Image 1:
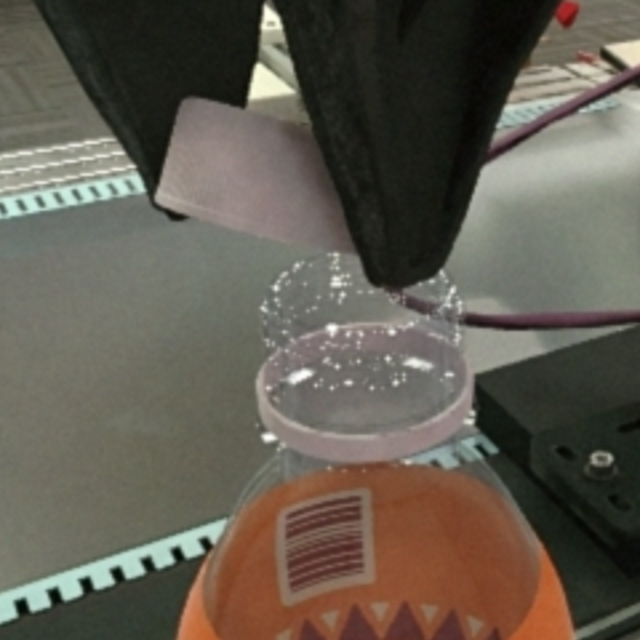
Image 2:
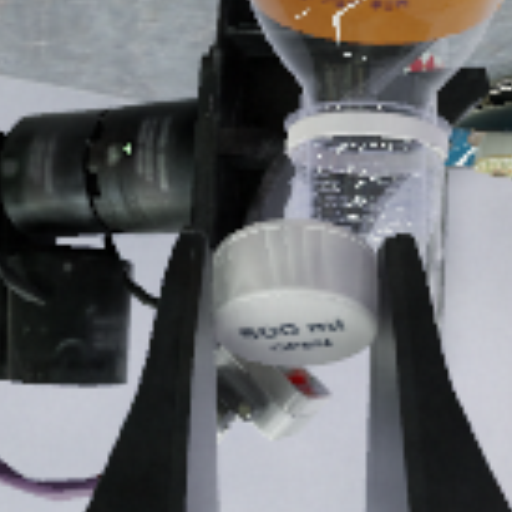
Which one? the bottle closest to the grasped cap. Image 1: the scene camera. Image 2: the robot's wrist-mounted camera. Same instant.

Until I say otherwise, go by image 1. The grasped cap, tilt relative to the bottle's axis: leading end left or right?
Left
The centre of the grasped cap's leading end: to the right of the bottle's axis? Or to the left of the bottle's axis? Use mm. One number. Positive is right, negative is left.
-11.0
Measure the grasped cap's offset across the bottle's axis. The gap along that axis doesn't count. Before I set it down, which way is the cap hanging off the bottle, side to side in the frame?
Left
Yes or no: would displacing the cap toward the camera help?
Yes
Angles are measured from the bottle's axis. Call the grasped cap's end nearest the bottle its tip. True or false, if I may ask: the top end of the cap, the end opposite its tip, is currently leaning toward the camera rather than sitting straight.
False
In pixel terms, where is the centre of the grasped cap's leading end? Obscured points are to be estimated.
[272, 228]
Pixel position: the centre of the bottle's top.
[361, 290]
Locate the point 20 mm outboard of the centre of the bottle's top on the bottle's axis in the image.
[355, 147]
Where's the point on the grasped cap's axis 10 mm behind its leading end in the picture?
[289, 154]
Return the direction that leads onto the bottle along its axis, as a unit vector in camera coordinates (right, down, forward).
[-0.03, 0.88, 0.48]
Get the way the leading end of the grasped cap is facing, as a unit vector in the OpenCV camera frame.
[-0.25, 0.96, 0.10]
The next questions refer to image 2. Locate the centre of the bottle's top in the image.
[364, 230]
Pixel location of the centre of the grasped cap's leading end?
[295, 266]
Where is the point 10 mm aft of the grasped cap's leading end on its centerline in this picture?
[294, 315]
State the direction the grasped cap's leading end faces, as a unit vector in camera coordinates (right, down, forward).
[-0.02, -0.86, 0.52]
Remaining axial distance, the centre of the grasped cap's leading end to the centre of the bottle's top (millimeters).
7.0 mm
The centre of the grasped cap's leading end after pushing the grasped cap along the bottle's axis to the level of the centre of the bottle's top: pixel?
[297, 228]
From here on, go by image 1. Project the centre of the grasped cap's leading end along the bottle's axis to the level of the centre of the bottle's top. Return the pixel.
[276, 275]
